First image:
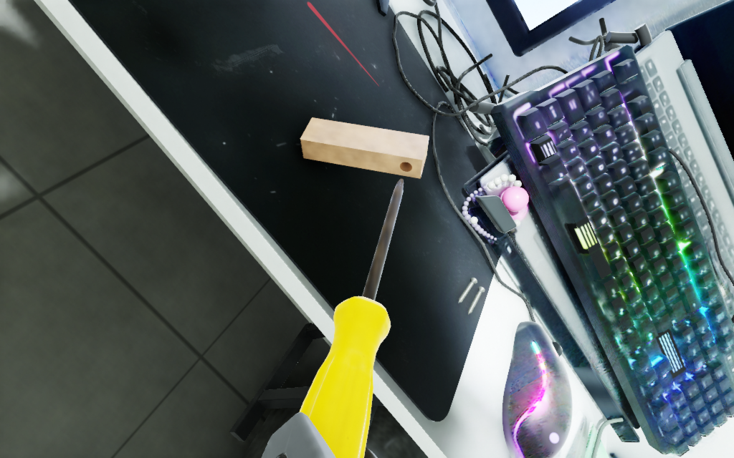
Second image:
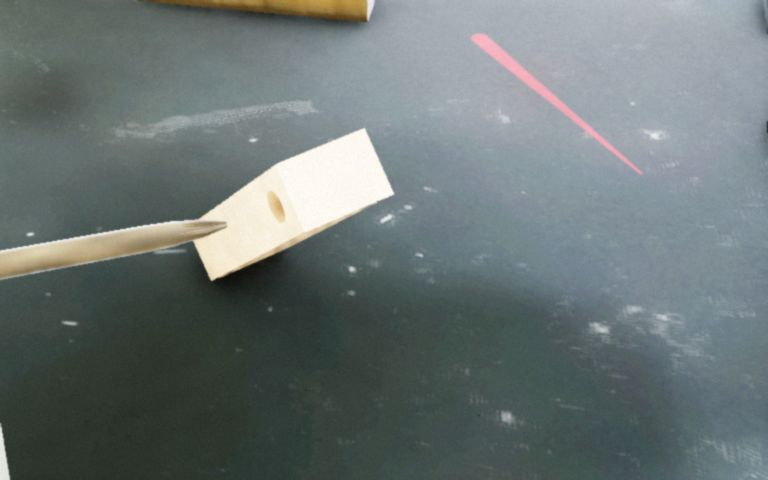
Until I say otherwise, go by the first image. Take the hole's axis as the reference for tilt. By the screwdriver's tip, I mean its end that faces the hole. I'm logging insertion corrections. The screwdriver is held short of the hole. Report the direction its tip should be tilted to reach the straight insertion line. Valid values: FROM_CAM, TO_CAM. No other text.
TO_CAM
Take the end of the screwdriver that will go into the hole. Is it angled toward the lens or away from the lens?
Away from the lens
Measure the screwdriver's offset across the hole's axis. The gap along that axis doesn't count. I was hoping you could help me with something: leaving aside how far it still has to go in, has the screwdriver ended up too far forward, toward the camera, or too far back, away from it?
forward
